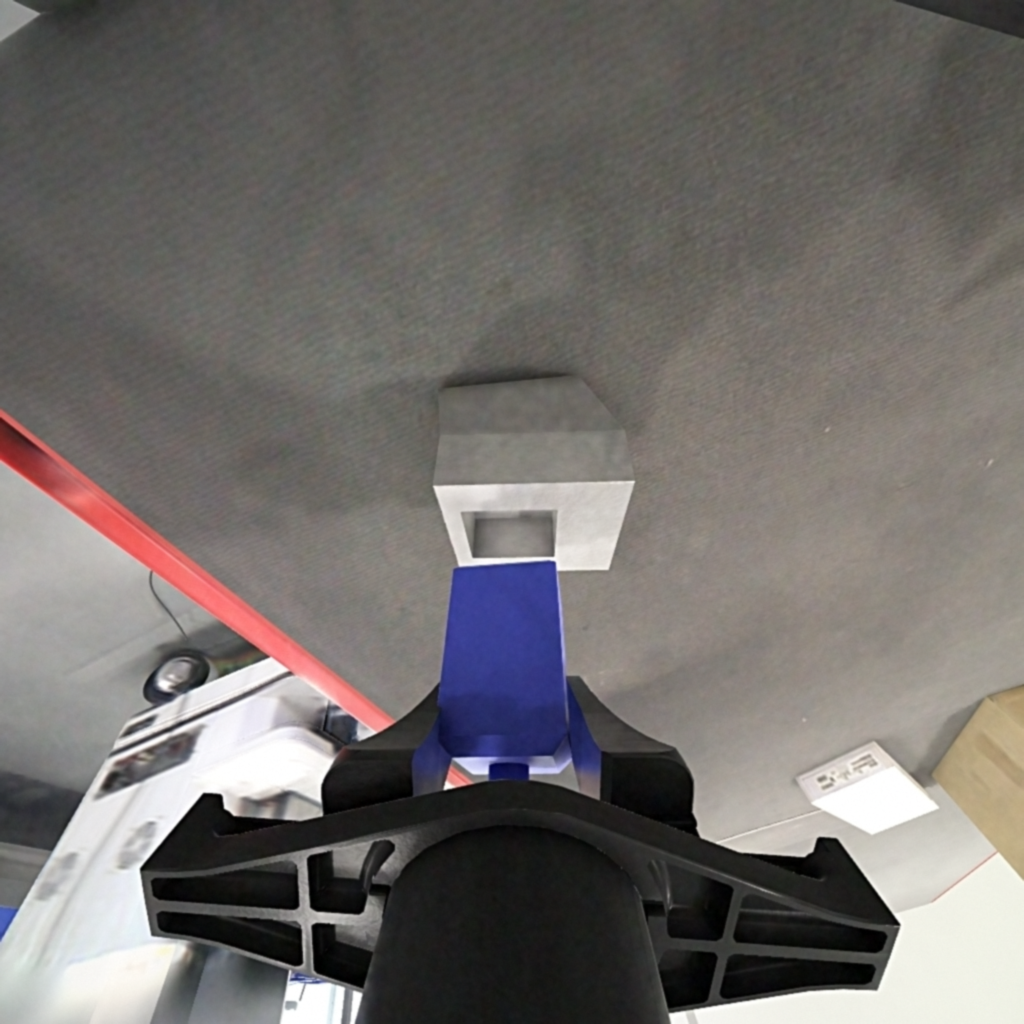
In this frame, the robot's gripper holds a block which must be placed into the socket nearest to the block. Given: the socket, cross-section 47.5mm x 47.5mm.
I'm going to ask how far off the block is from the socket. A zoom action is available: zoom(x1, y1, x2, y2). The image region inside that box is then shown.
zoom(230, 370, 710, 850)
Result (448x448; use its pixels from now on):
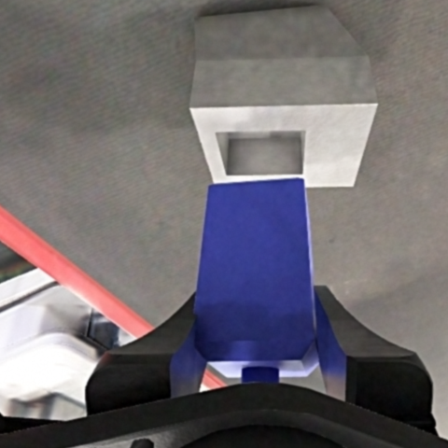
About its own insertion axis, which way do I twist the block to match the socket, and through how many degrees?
Clockwise, through 6 degrees.
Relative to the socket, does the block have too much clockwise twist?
No.
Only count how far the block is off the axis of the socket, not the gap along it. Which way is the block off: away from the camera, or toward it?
toward
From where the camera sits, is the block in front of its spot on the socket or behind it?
in front
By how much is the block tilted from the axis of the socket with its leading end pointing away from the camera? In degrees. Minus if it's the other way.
5
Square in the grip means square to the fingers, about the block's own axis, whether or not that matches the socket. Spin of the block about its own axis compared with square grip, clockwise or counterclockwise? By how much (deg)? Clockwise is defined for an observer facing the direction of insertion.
7° counterclockwise
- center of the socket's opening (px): (262, 155)
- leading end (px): (262, 202)
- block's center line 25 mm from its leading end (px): (261, 248)
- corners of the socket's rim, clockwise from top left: (214, 132), (305, 130), (302, 174), (226, 175)
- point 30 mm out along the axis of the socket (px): (261, 203)
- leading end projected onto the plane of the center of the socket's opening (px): (263, 150)
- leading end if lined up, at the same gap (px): (261, 206)
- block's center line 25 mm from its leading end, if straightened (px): (262, 250)
